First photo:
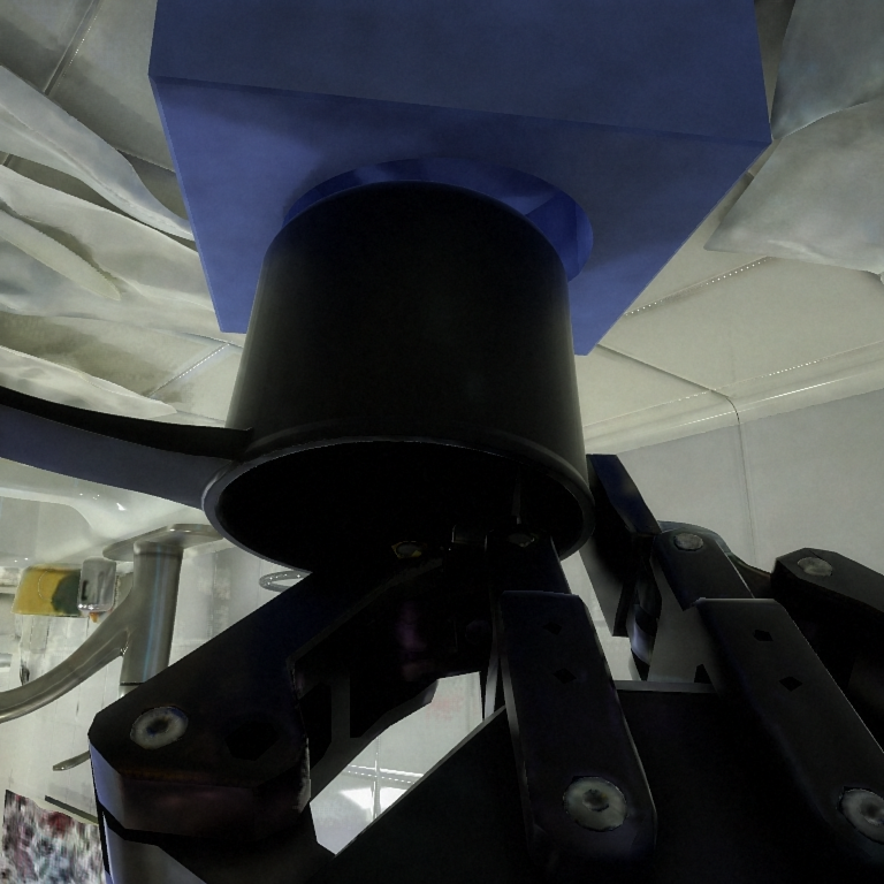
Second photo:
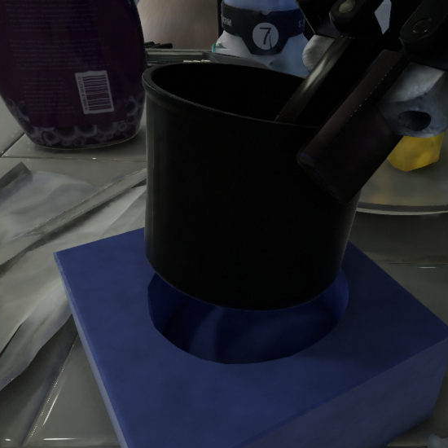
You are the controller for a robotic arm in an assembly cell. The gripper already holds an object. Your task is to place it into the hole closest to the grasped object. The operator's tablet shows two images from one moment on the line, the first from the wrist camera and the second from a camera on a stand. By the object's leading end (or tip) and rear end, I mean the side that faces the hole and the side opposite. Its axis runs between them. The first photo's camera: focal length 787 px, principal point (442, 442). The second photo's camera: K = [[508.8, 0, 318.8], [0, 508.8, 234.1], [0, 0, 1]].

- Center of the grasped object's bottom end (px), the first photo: (414, 284)
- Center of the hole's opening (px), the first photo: (437, 253)
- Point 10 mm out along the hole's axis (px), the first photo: (436, 291)
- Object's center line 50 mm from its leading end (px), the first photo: (408, 475)
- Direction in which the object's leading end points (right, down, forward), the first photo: [0.01, -0.88, 0.48]
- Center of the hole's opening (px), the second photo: (249, 286)
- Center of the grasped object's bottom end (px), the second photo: (242, 259)
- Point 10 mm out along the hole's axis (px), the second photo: (248, 265)
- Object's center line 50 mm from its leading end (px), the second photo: (263, 128)
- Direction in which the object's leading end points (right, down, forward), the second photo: [-0.21, 0.88, 0.44]
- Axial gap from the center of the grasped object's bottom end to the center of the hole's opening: 0.89 cm
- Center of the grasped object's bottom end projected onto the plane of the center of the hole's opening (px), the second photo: (243, 277)
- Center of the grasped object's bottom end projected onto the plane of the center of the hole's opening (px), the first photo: (414, 251)

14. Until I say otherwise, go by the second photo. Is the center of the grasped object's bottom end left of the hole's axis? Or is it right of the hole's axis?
Left

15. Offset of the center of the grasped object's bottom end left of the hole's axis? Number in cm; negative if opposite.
0.20

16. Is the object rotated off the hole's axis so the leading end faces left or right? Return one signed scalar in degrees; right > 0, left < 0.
-10

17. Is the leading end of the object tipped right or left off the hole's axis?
Left

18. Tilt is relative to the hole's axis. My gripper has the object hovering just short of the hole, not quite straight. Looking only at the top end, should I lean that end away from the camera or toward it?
Toward the camera.

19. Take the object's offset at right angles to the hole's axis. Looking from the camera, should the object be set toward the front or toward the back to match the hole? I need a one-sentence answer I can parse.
It should be set toward the front.

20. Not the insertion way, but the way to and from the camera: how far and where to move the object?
5.1 mm closer to the camera
